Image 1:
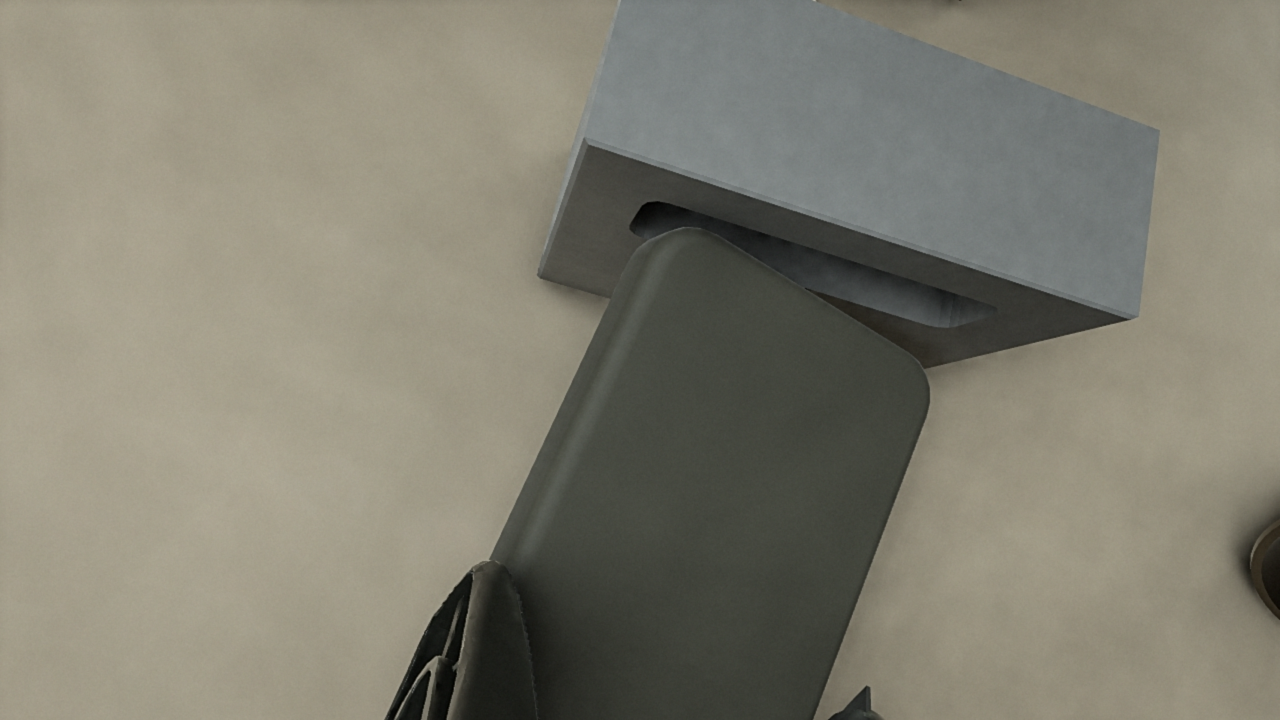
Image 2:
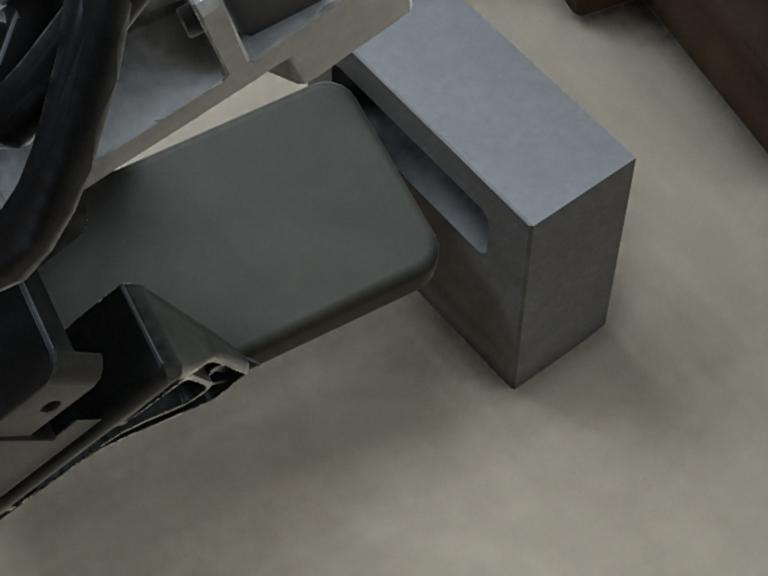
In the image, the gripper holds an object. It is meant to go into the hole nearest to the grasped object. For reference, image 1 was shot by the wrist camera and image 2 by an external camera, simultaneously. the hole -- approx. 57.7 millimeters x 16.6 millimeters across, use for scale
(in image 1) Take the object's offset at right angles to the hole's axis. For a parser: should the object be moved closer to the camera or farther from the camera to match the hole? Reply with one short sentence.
It should be moved closer to the camera.

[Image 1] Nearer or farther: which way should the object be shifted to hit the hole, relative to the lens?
Nearer

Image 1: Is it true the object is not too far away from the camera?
No

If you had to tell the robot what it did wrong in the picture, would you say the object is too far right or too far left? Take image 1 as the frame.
I'd say it's too far left.

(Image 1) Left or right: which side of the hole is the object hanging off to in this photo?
left

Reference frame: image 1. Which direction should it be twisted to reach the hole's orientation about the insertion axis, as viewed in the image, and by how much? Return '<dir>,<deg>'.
counterclockwise,11.5

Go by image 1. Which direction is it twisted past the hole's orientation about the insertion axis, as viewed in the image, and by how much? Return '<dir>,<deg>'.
clockwise,11.5

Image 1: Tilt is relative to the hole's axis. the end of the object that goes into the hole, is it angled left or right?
right

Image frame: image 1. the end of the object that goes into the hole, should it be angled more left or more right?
left

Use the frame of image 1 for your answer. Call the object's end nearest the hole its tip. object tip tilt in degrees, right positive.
10.5
